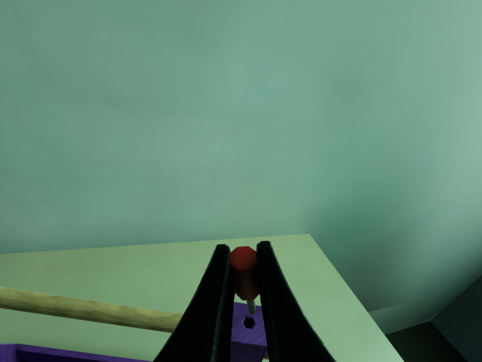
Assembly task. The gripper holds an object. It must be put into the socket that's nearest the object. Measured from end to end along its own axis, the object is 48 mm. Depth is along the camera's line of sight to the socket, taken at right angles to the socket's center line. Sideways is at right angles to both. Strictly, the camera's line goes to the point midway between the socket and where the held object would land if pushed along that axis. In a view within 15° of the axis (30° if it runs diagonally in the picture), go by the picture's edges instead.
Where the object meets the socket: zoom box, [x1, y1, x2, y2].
[220, 250, 320, 350]
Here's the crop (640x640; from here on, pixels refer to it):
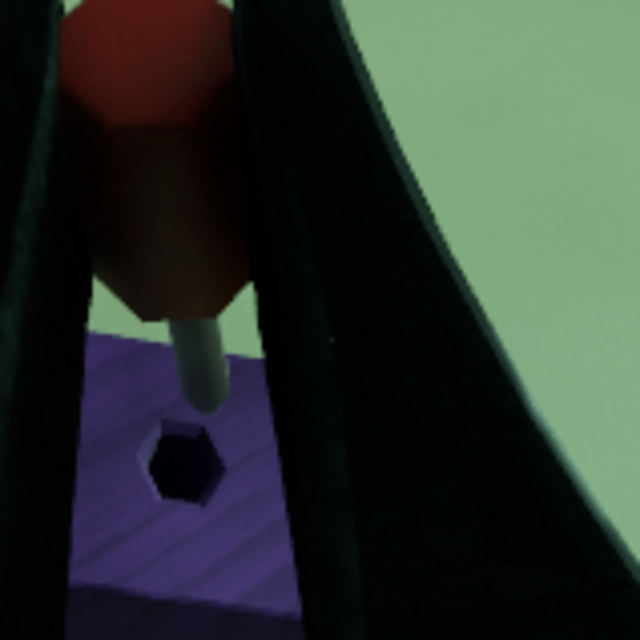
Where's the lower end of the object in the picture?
(208, 402)
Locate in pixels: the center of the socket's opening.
(181, 462)
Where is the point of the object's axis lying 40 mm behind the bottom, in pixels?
(156, 114)
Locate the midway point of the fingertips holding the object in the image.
(157, 48)
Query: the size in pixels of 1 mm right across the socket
11.8
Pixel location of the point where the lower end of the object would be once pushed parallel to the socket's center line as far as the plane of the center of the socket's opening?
(182, 463)
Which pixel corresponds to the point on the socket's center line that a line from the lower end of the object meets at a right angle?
(206, 401)
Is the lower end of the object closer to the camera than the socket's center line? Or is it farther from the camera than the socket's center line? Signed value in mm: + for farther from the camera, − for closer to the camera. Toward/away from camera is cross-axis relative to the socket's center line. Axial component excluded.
0.0
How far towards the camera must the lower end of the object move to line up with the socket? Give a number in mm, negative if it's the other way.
0.0
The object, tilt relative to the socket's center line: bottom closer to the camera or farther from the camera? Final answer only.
Farther
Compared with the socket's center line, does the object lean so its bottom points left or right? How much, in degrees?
Right, 16.0°
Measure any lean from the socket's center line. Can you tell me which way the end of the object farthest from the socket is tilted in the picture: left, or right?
Left
